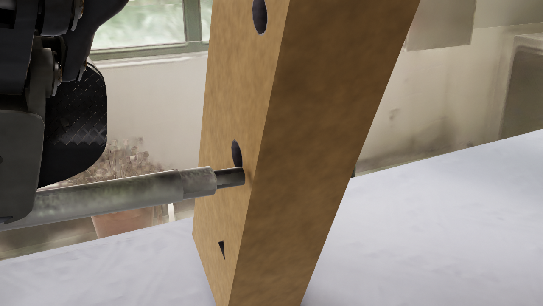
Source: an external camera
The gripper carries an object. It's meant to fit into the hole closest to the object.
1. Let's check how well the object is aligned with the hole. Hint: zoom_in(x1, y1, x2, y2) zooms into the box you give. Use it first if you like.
zoom_in(160, 110, 300, 250)
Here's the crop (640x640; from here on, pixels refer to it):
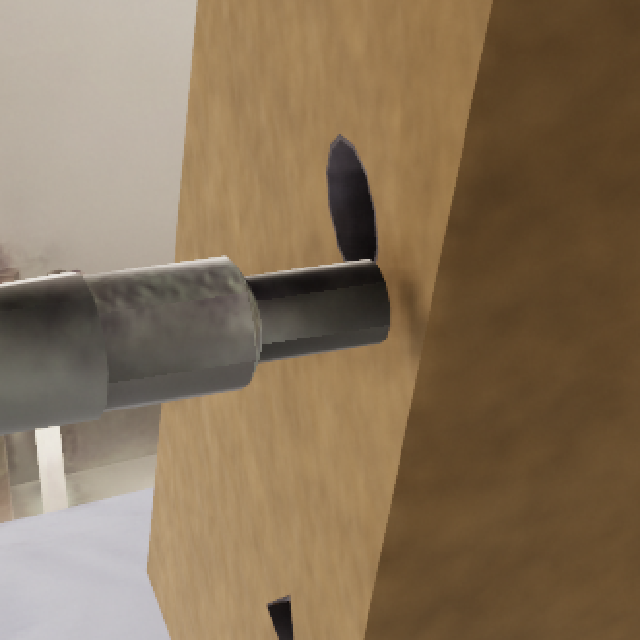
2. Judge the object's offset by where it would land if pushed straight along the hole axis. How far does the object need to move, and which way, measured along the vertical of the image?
6.7 mm toward the top
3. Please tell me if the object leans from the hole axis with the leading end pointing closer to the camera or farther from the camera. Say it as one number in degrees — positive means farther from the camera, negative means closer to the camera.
3
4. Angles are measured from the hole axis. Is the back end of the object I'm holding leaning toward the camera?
Yes.
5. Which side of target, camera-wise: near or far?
Near.
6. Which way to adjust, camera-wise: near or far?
Far.
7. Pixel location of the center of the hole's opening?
(351, 210)
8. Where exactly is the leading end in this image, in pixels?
(374, 301)
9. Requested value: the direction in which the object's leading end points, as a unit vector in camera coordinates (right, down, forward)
[0.91, -0.12, 0.40]
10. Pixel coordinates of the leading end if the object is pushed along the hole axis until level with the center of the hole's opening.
(399, 296)
